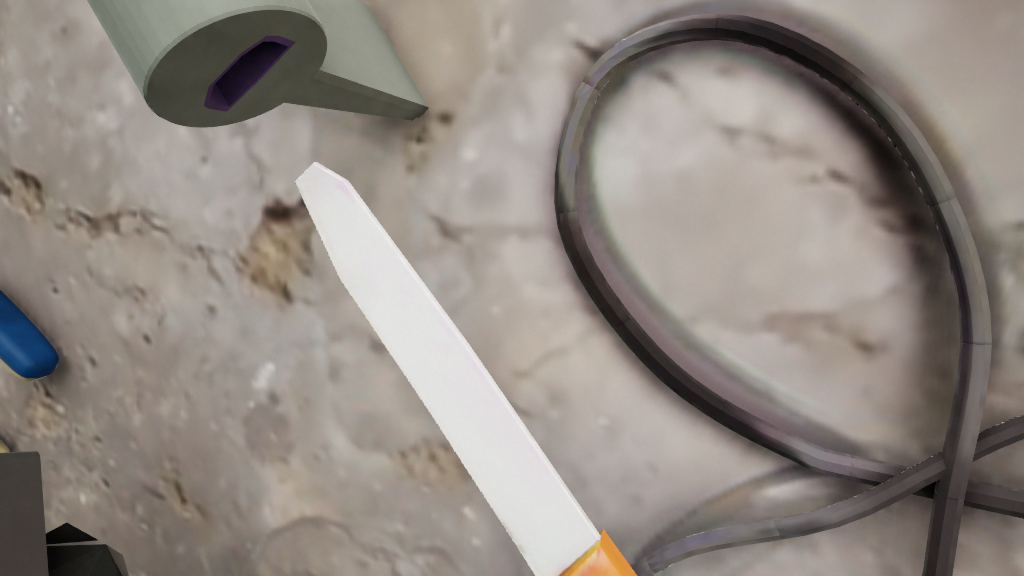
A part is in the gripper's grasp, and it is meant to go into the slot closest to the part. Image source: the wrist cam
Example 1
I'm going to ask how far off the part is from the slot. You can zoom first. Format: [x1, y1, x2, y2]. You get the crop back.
[160, 0, 550, 390]
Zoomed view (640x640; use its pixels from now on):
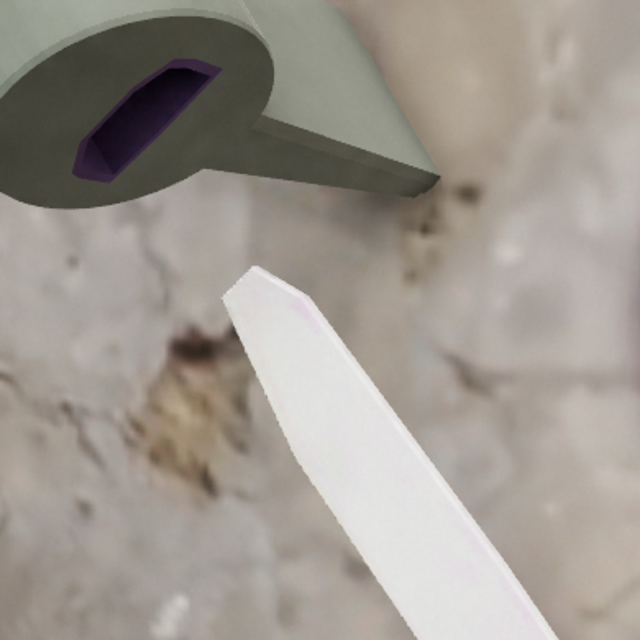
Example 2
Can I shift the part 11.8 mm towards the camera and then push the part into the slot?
No. Tilt the part's rear end 4 degrees left, pivoting on its leading end. Then make that move, and guide it straight in.
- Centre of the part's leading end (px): (239,280)
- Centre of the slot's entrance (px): (137,121)
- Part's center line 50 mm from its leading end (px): (456,596)
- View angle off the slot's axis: 60 degrees
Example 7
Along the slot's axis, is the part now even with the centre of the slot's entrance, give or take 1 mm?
No
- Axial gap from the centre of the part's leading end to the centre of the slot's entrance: 18.1 mm
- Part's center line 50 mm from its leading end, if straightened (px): (433,611)
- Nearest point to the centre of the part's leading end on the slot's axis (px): (214,252)
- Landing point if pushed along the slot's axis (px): (170,162)
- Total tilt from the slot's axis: 4 degrees
